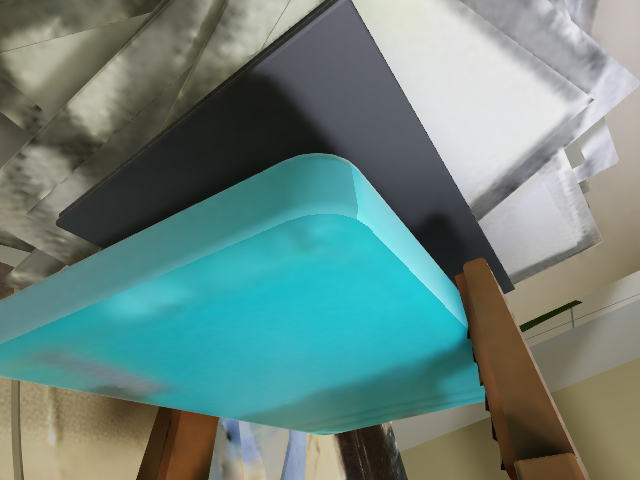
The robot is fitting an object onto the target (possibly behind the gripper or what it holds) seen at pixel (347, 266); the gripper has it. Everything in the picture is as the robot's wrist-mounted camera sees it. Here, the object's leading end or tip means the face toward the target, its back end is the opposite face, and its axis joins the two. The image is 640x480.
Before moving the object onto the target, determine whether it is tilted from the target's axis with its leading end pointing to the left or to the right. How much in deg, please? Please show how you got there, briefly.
Leading end at (318, 333)
10 mm back along its center line: (322, 377)
If it were straight, that would be at (327, 374)
The difference has a component of 6.1 px to the left
At about 4.59 px/mm, that's 6.1 / 4.59 = 1.3 mm
Its back end leans asin(1.3 / 10) = 7° that way, so its leading end points to the right
Final answer: 7° right

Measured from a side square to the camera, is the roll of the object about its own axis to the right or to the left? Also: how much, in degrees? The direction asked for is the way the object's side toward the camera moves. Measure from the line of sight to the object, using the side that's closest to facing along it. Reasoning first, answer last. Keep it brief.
Across its leading end, its midline runs from (209, 370) to (462, 286)
Square to the camera, that would run from (169, 348) to (464, 319)
So it's rolled about 31° to the left
Final answer: 31° left

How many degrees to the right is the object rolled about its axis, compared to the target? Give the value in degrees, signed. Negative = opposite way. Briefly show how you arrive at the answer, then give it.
Across its leading end, its midline runs from (209, 370) to (462, 286)
Matched to the target, that would run from (208, 369) to (462, 286)
So it's rolled about 0°
Final answer: 0

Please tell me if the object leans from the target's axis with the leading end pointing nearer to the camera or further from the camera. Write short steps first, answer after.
If it were straight, the object would be seen about 63° from end-on
It's seen about 68° from end-on
Its back end leans 68 - 63 = 5° further from the camera, so its leading end points nearer to the camera
Final answer: Nearer

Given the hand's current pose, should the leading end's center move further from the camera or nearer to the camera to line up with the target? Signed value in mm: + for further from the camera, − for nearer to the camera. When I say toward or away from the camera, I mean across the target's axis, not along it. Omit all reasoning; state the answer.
1.9

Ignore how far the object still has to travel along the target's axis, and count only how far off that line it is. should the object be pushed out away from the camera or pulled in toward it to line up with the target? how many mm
pushed out away from the camera, 1.9 mm

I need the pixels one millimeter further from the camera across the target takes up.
2.2

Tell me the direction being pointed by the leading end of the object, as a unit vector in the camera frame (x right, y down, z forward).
[-0.09, -0.83, 0.56]

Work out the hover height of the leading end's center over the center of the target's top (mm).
17.5

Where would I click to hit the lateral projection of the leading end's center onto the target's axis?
(365, 324)

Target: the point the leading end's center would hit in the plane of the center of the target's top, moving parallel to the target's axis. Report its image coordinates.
(304, 273)
